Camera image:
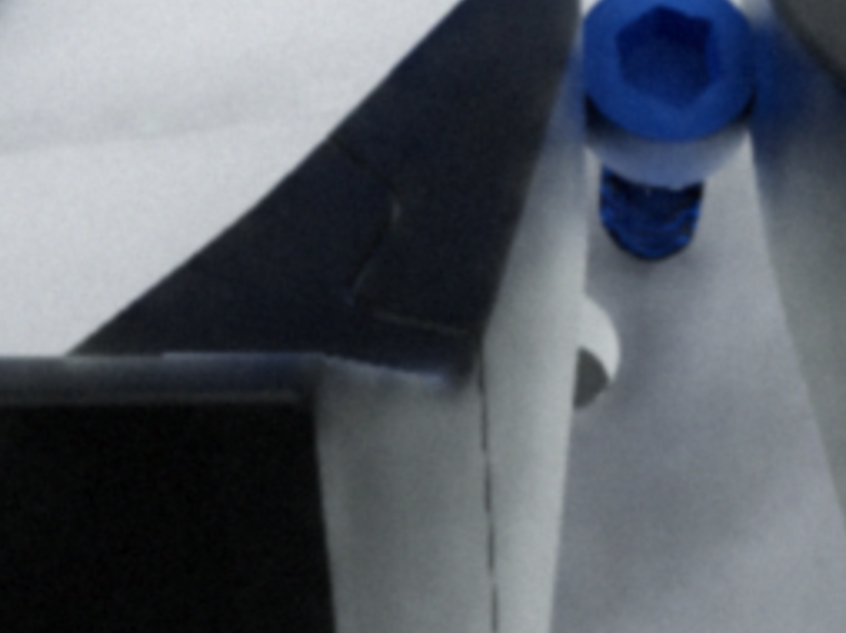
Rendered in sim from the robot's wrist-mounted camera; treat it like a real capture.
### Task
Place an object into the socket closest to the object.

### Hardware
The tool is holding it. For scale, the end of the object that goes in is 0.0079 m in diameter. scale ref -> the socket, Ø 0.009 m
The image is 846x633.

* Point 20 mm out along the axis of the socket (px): [557, 260]
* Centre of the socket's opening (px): [559, 348]
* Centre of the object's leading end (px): [648, 212]
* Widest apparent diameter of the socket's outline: 120 px
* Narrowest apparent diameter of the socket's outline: 115 px
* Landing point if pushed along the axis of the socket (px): [647, 220]
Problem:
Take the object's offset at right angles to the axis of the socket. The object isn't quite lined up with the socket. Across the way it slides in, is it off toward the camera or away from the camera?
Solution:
away
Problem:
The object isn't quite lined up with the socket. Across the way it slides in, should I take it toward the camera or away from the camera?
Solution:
toward
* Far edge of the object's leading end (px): [650, 165]
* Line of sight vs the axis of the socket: 16 degrees
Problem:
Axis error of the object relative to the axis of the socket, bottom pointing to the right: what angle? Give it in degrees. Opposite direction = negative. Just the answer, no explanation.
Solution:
0
